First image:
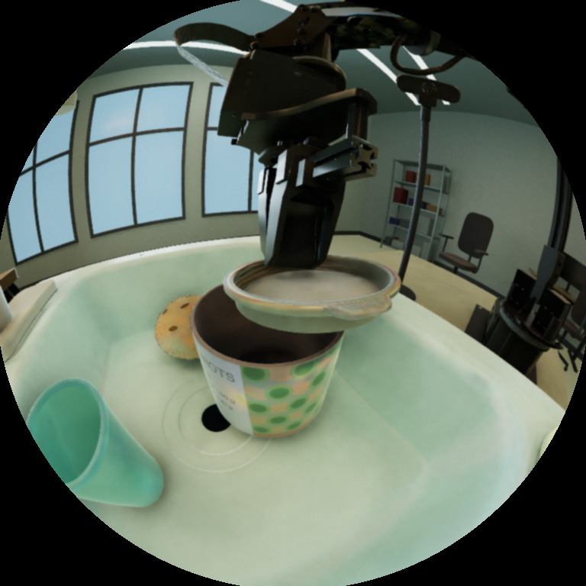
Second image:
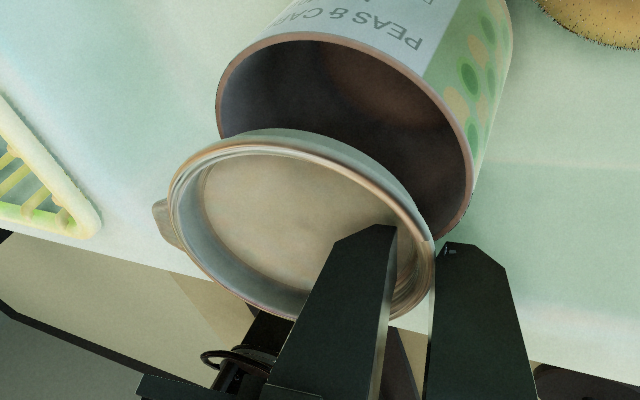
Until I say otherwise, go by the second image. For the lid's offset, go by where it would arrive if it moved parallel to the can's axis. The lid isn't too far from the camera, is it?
Yes, it is.
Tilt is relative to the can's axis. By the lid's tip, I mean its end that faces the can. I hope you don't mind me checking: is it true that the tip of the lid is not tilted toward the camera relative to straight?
Yes
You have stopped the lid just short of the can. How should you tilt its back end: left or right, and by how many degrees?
Left, 7°
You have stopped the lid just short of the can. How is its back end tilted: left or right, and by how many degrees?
Right, 7°
